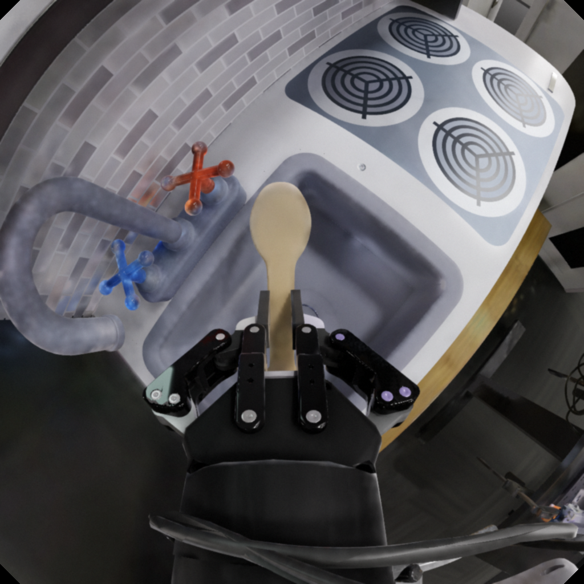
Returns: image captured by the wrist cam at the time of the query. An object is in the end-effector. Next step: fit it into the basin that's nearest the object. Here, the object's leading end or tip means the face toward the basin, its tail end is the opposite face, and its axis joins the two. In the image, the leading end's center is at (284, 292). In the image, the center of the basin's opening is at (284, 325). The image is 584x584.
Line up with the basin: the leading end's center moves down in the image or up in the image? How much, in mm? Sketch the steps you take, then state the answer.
Leading end at (284, 292), basin at (284, 325)
Gap along the axis ≈ 17.7 mm
Pushed straight in, it lands at (289, 293)
Its miss has a component of 32.0 px up in the image
Scale that way ≈ 1.28 px/mm
Offset = 32.0 / 1.28 = 25.0 mm
=> 25.0 mm down
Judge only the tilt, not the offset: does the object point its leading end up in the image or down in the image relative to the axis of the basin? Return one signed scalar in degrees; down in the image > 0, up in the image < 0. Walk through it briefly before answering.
Leading end at (284, 292)
10 mm back along its center line: (284, 294)
If it were straight, that would be at (281, 292)
The difference has a component of 2.3 px down in the image
At about 1.47 px/mm, that's 2.3 / 1.47 = 1.6 mm
Its tail end leans asin(1.6 / 10) = 9° that way, so its leading end points up in the image
=> -9
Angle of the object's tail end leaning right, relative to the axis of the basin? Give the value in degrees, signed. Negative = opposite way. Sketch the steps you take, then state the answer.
Leading end at (284, 292)
10 mm back along its center line: (284, 294)
If it were straight, that would be at (281, 292)
The difference has a component of 2.8 px right
At about 1.43 px/mm, that's 2.8 / 1.43 = 2.0 mm
Its tail end leans asin(2.0 / 10) = 12° that way, so its leading end points left
=> 12
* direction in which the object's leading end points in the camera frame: [-0.02, -0.12, 0.99]
